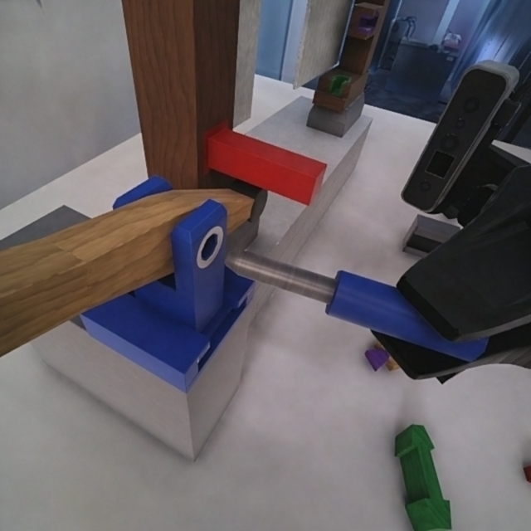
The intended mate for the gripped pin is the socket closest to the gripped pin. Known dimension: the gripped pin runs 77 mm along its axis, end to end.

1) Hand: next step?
Swing the gripped pin's rear end 8 degrees toward the bottom of the picture and 8 degrees to the near side, pivoting on its leading end. Shift the gripped pin 0.8 mm toward the top of the picture and 3.0 mm to the far side. Then push it straight in.
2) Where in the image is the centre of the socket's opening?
(210, 247)
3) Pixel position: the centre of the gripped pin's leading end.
(227, 258)
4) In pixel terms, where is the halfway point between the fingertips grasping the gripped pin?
(407, 326)
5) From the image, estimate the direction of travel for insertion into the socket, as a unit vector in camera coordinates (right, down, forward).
[-0.88, -0.42, 0.23]
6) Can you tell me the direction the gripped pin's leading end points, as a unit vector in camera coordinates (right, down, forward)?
[-0.95, -0.30, 0.09]
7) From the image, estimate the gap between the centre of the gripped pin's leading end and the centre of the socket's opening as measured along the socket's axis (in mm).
8.0
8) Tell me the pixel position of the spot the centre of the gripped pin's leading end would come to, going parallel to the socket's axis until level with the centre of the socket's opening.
(205, 247)
